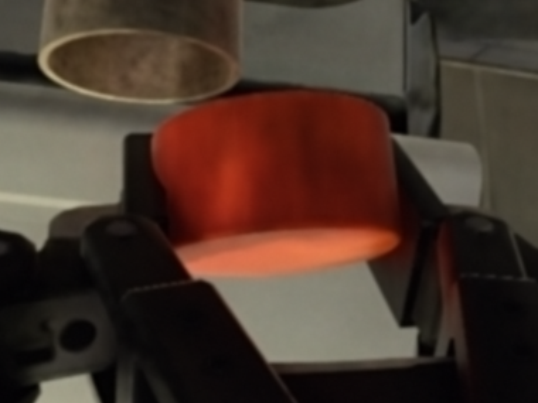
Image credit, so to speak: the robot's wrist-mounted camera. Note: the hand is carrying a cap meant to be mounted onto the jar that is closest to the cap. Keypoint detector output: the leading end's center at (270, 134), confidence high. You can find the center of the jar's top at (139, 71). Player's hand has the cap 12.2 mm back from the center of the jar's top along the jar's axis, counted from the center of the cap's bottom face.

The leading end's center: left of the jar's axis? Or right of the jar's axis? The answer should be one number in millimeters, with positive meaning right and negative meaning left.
24.8
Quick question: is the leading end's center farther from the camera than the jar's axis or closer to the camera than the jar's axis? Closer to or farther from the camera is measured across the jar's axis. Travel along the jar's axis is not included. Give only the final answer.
closer
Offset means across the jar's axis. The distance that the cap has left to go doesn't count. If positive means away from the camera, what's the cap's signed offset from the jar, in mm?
-1.7 mm
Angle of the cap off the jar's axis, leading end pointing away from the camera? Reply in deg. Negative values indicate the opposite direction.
2
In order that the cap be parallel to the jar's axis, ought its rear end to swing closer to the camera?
no
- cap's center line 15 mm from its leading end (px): (276, 214)
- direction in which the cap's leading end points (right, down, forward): [-0.01, -0.93, 0.36]
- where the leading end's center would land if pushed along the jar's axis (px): (270, 72)
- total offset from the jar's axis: 24.9 mm
